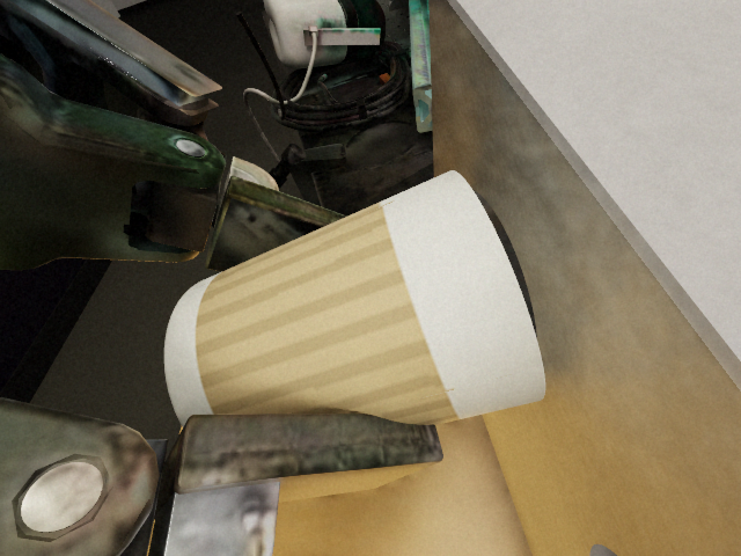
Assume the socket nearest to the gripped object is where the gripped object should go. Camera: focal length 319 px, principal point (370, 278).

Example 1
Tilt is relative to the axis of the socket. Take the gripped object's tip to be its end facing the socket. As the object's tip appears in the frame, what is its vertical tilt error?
Tip tilted up

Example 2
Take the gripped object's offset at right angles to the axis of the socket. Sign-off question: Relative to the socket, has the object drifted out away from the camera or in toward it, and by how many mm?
In toward the camera, 15.9 mm

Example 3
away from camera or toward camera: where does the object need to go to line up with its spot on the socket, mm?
away from camera, 15.9 mm

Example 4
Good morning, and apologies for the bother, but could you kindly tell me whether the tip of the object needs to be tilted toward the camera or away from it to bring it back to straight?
Away

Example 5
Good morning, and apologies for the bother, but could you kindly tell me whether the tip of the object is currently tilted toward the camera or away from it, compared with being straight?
Toward
